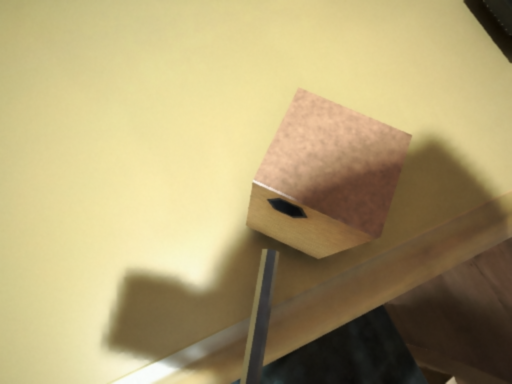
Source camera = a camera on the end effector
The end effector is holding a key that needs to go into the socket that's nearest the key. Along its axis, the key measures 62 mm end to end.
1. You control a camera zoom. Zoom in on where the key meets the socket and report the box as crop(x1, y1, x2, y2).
crop(130, 94, 420, 384)
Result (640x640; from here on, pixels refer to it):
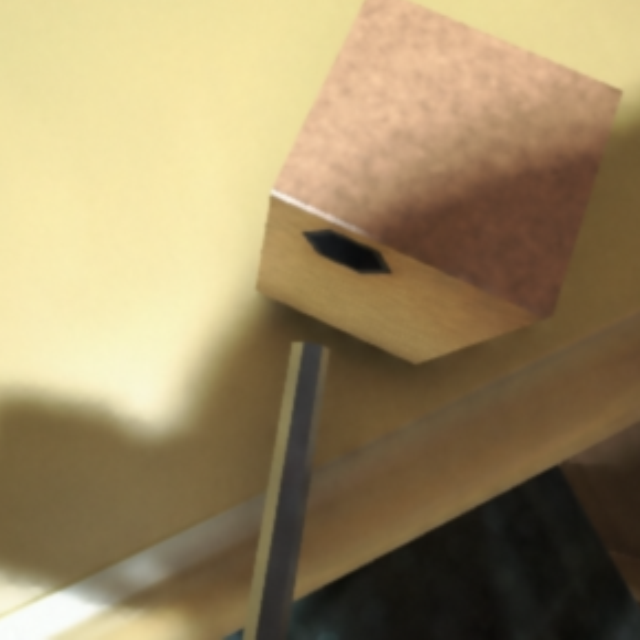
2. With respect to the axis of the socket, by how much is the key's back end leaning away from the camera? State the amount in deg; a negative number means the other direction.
-1
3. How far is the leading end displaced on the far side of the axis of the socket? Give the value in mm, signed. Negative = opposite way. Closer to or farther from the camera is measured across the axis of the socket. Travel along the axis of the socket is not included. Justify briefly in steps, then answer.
Leading end at (311, 345), socket at (346, 253)
Gap along the axis ≈ 13.3 mm
Pushed straight in, it lands at (354, 245)
Its miss has a component of 10.5 px closer to the camera
Scale that way ≈ 2.47 px/mm
Offset = 10.5 / 2.47 = 4.3 mm
Answer: -4.3
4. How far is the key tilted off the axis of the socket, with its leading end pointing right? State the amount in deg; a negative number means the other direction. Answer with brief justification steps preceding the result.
Leading end at (311, 345)
20 mm back along its center line: (280, 535)
If it were straight, that would be at (236, 519)
The difference has a component of 47.2 px right
At about 9.63 px/mm, that's 47.2 / 9.63 = 4.9 mm
Its back end leans asin(4.9 / 20) = 14° that way, so its leading end points left
Answer: -14
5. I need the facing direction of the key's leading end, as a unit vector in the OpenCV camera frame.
[0.18, -0.92, 0.34]
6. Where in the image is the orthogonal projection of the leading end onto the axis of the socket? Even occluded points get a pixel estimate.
(304, 349)
